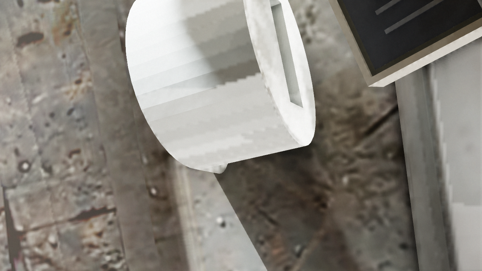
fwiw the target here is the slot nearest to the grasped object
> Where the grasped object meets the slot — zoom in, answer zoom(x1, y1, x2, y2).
zoom(200, 0, 430, 230)
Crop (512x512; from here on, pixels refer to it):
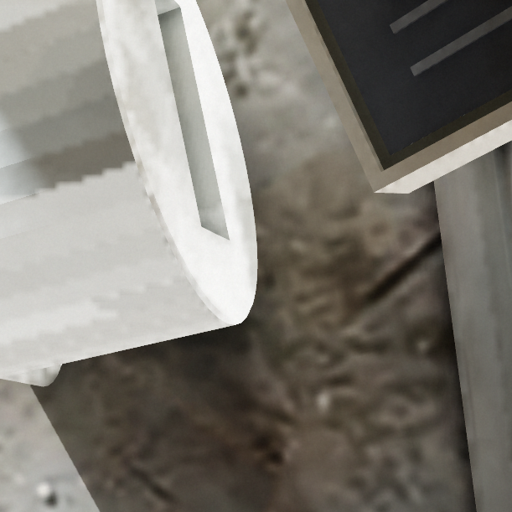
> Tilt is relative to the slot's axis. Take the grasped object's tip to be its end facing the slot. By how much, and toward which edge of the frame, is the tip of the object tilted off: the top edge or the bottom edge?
15° toward the bottom edge
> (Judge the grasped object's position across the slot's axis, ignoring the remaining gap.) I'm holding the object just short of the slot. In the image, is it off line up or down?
down
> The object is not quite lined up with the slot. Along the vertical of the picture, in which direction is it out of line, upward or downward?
Downward
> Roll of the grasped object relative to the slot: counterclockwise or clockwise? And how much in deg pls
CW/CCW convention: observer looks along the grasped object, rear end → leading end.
Counterclockwise, 3°
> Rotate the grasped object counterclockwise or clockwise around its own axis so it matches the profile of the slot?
Clockwise
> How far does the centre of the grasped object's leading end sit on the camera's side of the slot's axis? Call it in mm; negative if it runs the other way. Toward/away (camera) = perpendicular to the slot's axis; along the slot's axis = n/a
-0.5
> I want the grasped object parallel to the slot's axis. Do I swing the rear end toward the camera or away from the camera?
Away
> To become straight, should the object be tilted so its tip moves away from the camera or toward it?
It should be tilted so its tip moves toward the camera.
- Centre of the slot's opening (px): [190, 109]
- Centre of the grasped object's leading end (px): [338, 78]
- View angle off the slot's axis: 77°
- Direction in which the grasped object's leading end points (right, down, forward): [-0.70, 0.39, 0.60]
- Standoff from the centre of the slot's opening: 23.8 mm
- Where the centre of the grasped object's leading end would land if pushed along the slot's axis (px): [195, 123]
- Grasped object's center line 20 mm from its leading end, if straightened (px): [473, 36]
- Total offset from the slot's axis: 2.5 mm
